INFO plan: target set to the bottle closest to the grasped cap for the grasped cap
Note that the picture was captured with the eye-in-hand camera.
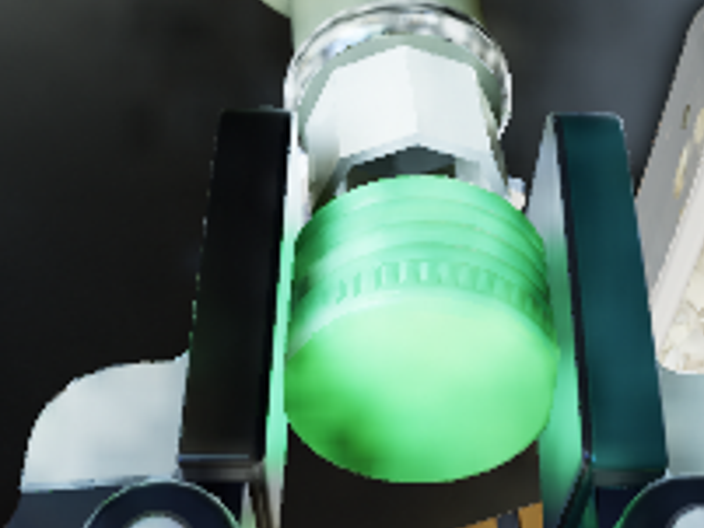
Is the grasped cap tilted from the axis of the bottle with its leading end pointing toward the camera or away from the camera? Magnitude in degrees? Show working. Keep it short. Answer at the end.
Leading end at (416, 271)
10 mm back along its center line: (419, 344)
If it were straight, that would be at (426, 351)
The difference has a component of 7.8 px toward the camera
At about 6.75 px/mm, that's 7.8 / 6.75 = 1.2 mm
Its back end leans asin(1.2 / 10) = 7° that way, so its leading end points away from the camera
Answer: away, 7°
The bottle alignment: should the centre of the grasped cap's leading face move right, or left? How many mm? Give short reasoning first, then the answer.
Leading end at (416, 271), bottle at (412, 211)
Gap along the axis ≈ 6.6 mm
Pushed straight on, it lands at (411, 224)
Its miss has a component of 2.7 px left
Scale that way ≈ 9.89 px/mm
Offset = 2.7 / 9.89 = 0.3 mm
Answer: right, 0.3 mm
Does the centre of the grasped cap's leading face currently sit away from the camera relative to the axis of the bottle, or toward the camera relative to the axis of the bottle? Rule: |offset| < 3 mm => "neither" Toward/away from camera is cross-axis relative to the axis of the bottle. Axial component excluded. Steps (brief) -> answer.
Leading end at (416, 271), bottle at (412, 211)
Gap along the axis ≈ 6.6 mm
Pushed straight on, it lands at (411, 224)
Its miss has a component of 12.8 px away from the camera
Scale that way ≈ 6.97 px/mm
Offset = 12.8 / 6.97 = 1.8 mm
Answer: neither
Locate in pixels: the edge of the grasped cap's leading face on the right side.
(546, 260)
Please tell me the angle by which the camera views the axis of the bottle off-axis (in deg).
45°
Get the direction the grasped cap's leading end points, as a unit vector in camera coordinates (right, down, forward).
[0.04, -0.65, 0.76]
